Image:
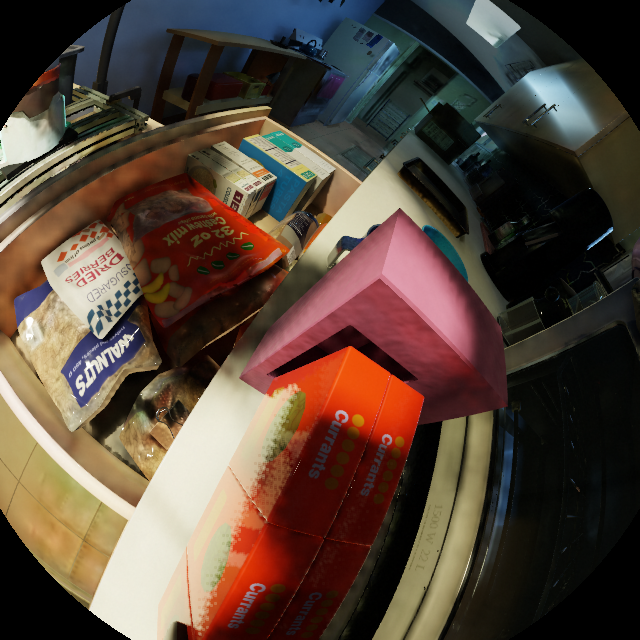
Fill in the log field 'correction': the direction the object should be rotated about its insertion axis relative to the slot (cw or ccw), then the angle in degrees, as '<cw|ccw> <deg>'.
cw 3

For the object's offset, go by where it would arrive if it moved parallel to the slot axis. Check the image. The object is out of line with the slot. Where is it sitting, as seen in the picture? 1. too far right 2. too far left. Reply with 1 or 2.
1

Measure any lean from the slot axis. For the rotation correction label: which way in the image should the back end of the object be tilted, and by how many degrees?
Right, 2°

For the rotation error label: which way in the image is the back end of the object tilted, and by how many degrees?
Left, 2°

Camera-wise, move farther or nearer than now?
Farther

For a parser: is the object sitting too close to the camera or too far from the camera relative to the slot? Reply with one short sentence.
It is too close to the camera.

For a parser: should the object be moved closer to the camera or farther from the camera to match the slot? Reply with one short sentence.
It should be moved farther from the camera.

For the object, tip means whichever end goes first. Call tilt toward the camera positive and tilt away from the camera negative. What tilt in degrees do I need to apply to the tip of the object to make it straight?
-6°

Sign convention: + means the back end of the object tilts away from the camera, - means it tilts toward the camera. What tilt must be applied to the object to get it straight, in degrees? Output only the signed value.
-6
